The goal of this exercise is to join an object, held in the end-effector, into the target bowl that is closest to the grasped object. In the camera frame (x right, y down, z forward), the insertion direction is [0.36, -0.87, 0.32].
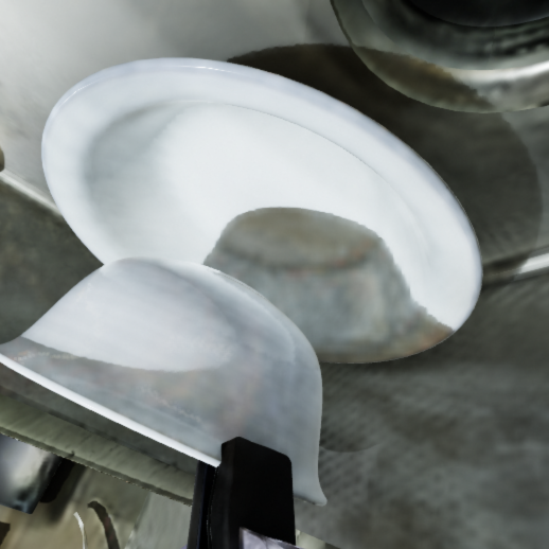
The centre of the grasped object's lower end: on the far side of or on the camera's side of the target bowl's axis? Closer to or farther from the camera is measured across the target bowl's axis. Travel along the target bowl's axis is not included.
far side

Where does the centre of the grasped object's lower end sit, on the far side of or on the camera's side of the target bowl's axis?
far side

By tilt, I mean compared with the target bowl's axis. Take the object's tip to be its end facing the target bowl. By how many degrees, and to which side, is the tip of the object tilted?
2° to the right

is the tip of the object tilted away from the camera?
no

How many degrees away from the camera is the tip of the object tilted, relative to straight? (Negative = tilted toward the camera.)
-6°

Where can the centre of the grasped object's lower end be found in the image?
[223, 296]

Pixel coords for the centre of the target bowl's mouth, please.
[243, 271]

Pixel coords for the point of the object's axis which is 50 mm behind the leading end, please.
[177, 394]

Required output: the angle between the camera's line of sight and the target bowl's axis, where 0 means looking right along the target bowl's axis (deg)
61°

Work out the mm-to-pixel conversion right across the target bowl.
2.3

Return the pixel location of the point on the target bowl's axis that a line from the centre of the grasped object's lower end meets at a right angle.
[237, 286]

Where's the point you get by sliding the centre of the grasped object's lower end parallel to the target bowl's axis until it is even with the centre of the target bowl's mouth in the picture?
[229, 282]
